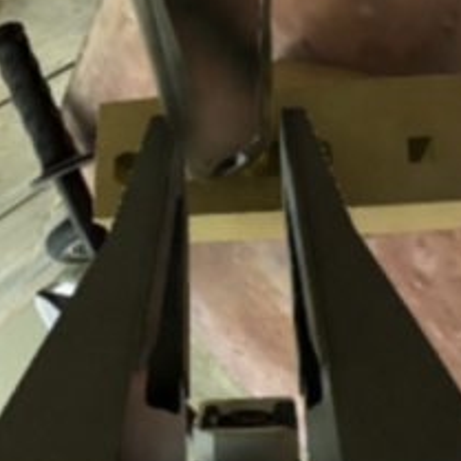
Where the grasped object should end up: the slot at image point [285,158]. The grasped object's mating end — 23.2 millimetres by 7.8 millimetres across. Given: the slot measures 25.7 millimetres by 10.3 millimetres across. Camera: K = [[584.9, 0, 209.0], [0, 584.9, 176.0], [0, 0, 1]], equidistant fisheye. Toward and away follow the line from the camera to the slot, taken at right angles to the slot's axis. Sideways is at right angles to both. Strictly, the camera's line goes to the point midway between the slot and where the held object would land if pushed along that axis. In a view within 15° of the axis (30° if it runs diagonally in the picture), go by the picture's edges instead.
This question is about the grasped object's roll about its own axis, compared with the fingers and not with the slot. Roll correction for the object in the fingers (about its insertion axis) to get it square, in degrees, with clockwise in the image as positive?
22.9°
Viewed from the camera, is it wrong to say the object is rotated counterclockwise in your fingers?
No
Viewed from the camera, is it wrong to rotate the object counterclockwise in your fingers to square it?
Yes
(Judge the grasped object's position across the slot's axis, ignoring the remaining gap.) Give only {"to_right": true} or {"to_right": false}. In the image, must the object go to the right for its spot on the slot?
{"to_right": true}
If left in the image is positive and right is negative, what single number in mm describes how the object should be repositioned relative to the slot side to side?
-14.8 mm
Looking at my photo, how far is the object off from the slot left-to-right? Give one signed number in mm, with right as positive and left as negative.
-14.8 mm
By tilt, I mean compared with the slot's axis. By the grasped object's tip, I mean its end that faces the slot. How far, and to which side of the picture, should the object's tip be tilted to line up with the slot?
7.8° to the right
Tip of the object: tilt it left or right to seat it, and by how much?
Right by 7.8°
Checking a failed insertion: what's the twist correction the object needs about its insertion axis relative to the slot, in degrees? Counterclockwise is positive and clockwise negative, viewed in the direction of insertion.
-24.7°
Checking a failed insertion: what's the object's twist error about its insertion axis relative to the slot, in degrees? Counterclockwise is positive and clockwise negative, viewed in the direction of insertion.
24.7°
